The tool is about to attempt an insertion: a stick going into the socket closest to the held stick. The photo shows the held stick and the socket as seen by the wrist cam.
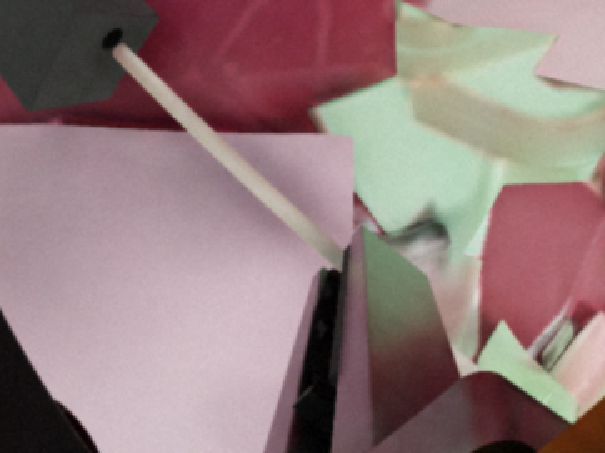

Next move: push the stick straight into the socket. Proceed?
Yes. It's lined up and straight, so push it straight in.

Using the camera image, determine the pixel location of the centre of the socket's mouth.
(112, 39)

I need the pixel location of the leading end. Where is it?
(118, 49)

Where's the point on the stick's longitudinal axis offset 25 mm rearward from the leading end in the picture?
(183, 113)

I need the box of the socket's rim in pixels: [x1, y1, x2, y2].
[101, 28, 122, 49]

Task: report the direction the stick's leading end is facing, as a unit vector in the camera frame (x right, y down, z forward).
[-0.74, -0.66, 0.08]

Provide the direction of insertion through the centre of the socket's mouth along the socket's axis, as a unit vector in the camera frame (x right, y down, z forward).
[-0.73, -0.68, 0.07]

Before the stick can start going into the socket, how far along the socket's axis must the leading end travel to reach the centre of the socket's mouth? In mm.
3 mm

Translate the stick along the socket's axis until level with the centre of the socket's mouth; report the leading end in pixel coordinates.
(110, 41)
